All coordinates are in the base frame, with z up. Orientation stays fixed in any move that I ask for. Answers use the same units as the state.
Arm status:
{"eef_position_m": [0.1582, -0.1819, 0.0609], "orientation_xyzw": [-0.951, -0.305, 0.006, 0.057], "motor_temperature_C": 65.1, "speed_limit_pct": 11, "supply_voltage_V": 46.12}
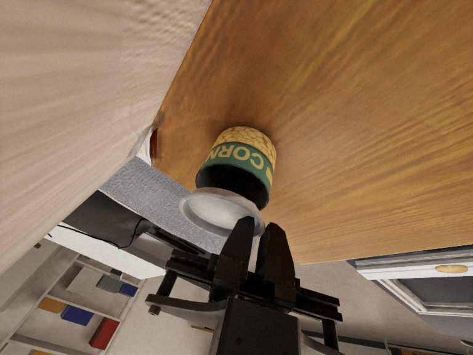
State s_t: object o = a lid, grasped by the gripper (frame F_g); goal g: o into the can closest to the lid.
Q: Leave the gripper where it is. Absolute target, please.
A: [0.1582, -0.1819, 0.0609]
